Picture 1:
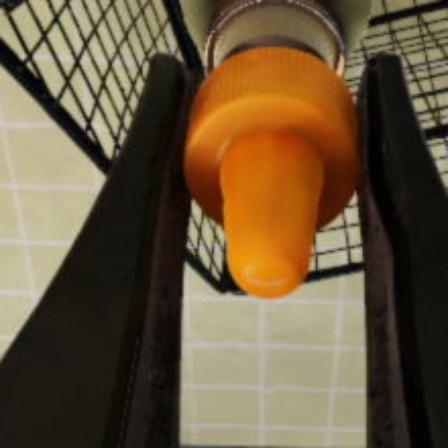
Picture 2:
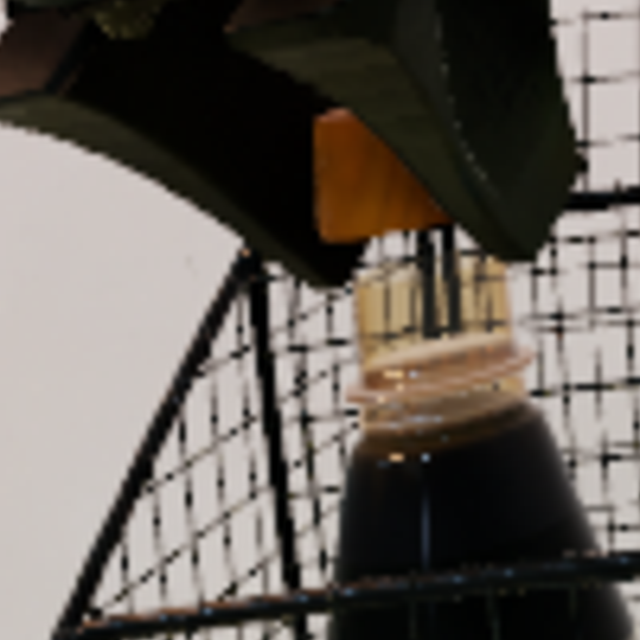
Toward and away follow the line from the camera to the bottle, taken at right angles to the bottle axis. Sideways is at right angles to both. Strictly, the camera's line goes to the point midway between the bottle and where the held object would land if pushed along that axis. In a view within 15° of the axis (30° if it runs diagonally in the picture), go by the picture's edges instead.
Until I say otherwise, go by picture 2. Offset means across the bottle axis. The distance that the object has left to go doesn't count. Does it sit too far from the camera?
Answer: No.
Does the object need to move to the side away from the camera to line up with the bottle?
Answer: Yes
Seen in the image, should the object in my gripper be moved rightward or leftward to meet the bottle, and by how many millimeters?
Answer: Rightward, 1 mm
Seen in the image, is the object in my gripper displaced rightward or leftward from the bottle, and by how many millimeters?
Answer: Leftward, 1 mm
